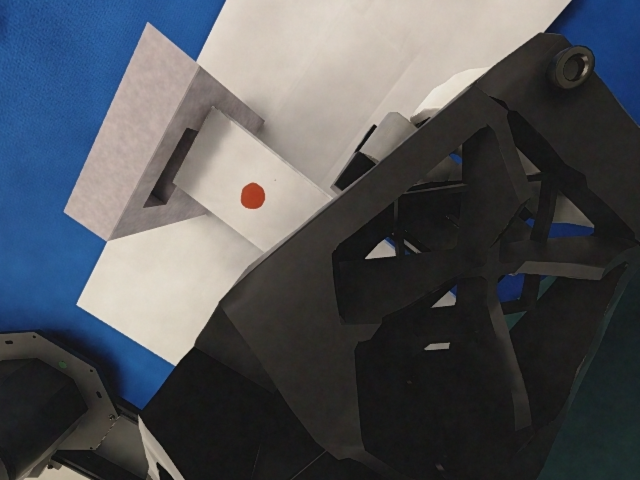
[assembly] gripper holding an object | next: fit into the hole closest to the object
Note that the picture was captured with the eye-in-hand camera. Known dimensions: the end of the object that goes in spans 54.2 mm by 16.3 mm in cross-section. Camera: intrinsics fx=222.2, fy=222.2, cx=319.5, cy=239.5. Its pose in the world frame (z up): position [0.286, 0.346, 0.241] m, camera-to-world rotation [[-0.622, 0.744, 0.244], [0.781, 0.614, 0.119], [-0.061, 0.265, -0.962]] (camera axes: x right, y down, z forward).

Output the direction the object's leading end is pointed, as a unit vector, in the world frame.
[0.02, -1.00, -0.06]
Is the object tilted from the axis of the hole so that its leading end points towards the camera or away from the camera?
away
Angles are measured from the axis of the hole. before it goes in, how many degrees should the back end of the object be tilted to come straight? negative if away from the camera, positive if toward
-4°
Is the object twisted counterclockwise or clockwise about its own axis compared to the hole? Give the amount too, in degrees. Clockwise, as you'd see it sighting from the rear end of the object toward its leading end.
1° counterclockwise
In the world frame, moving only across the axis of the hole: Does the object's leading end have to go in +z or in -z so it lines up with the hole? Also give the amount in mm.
7.0 mm +z
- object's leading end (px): (199, 147)
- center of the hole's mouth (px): (175, 170)
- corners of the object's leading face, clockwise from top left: (212, 105), (227, 113), (189, 182), (172, 182)
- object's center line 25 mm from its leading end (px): (231, 172)
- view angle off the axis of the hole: 62°
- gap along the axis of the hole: 2.1 mm
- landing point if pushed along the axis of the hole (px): (196, 145)
